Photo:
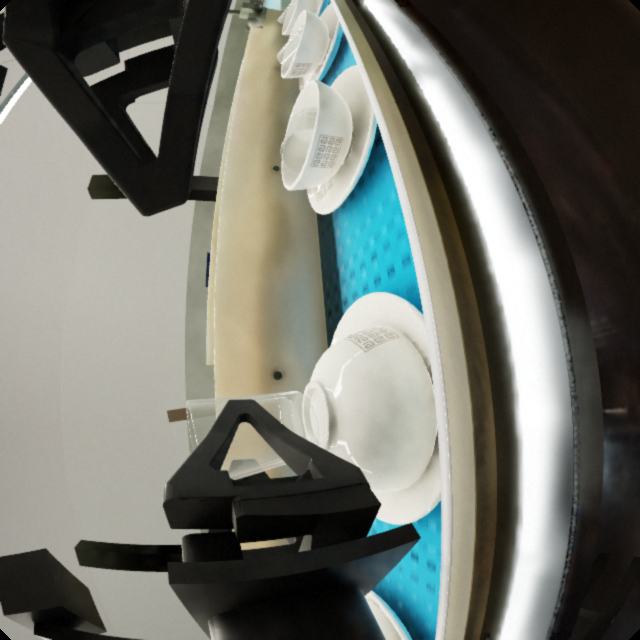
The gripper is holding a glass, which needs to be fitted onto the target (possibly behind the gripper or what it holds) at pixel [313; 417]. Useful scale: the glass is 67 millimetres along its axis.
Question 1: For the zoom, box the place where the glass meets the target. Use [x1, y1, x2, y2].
[120, 330, 330, 540]
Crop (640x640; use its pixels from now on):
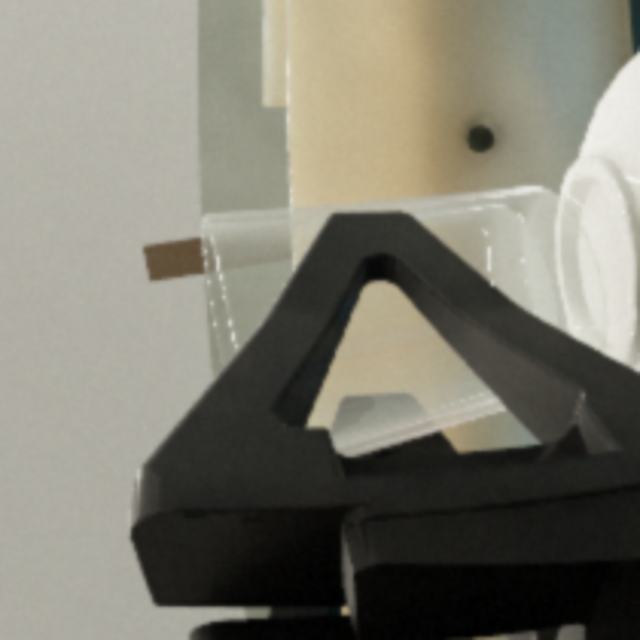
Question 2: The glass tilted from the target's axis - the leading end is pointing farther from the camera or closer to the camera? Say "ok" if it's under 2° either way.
farther
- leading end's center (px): [562, 283]
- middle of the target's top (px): [590, 267]
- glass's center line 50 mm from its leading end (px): [315, 333]
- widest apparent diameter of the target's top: 220 px
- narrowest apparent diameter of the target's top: 77 px
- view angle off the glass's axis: 65.8°
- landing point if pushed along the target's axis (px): [595, 279]
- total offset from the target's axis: 3.3 mm
